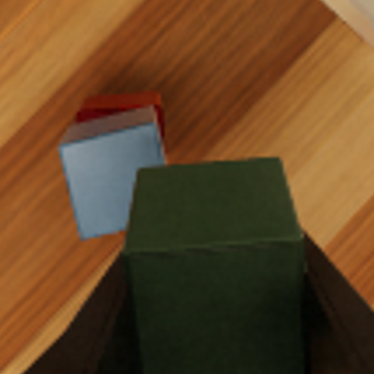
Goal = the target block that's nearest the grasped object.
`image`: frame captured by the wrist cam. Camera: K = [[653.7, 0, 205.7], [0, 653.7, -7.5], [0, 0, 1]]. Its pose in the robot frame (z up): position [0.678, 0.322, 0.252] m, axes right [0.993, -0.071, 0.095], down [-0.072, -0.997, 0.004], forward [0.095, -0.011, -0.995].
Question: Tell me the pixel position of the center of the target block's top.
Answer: [117, 181]
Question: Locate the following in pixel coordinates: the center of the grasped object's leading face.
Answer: [214, 224]
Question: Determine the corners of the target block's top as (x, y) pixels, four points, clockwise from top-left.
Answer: [56, 145], [155, 121], [177, 217], [79, 243]
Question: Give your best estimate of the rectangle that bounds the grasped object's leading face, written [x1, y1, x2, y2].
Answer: [136, 153, 288, 291]
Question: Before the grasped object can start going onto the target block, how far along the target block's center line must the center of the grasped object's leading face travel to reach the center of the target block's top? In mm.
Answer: Hard to tell at this size: probably 54 to 75 mm. A closer look would help.
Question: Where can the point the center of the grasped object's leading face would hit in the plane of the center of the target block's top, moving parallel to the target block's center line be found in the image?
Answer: [192, 151]
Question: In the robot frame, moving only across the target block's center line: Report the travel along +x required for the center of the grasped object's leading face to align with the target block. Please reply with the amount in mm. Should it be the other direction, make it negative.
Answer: -22.6
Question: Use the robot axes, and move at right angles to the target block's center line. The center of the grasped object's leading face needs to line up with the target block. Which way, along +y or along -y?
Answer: -y
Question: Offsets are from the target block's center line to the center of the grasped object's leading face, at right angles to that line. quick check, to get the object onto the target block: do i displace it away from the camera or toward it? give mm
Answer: away from the camera, 6.8 mm
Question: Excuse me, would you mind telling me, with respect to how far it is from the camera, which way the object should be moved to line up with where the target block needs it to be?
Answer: Farther from the camera
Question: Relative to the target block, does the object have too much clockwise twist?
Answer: Yes.
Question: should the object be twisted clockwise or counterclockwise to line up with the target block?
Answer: counterclockwise
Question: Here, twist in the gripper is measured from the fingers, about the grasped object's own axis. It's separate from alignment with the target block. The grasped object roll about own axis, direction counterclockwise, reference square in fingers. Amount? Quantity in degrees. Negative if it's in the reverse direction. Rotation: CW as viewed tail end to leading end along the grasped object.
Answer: 1
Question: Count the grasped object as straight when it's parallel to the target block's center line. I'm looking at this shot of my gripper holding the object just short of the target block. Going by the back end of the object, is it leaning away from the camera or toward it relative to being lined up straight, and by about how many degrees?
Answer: Away from the camera, 12°
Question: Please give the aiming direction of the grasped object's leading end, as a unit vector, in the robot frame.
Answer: [0.09, 0.21, -0.97]
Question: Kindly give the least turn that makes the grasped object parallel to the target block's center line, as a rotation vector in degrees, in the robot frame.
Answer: [-12, 5, 0]
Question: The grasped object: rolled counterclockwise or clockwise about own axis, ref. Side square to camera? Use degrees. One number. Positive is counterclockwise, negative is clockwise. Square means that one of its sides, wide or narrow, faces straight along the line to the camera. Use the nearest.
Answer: 2
